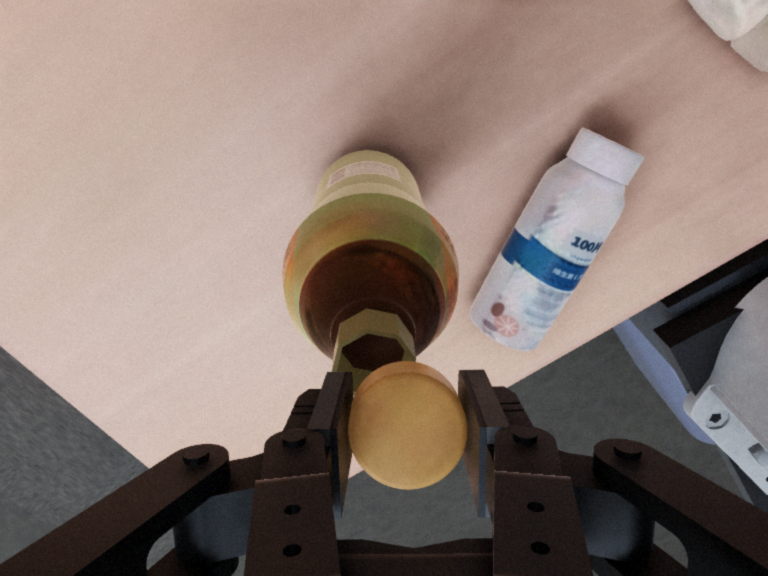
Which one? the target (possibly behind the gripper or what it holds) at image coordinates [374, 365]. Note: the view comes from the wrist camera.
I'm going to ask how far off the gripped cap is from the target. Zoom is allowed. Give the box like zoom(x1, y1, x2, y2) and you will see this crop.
zoom(270, 260, 490, 480)
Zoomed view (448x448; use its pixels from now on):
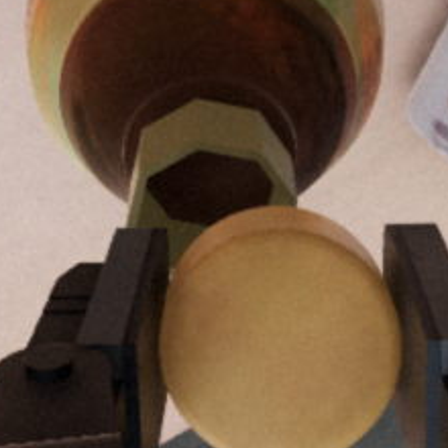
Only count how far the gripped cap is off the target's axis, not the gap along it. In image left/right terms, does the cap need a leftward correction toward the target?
Yes
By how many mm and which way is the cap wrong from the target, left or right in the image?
8 mm right
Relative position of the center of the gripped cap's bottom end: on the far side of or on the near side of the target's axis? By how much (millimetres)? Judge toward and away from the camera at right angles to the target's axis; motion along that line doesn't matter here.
Far side, 6 mm
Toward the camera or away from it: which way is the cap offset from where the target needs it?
Away
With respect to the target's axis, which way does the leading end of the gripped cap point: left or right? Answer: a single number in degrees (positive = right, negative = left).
1
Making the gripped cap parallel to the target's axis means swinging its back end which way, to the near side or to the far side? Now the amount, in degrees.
Far side, 23°
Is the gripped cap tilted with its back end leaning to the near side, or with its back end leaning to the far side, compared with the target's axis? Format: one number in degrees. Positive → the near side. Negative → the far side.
23
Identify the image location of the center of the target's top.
[212, 215]
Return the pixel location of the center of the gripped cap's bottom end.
[276, 315]
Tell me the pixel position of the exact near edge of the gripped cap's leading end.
[271, 203]
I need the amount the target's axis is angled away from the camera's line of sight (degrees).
34°
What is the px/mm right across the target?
6.8
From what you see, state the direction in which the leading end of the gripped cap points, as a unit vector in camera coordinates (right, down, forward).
[0.02, -0.06, 1.00]
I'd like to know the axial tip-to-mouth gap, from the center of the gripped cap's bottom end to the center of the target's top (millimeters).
16 mm
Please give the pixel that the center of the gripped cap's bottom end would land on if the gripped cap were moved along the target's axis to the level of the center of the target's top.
[269, 247]
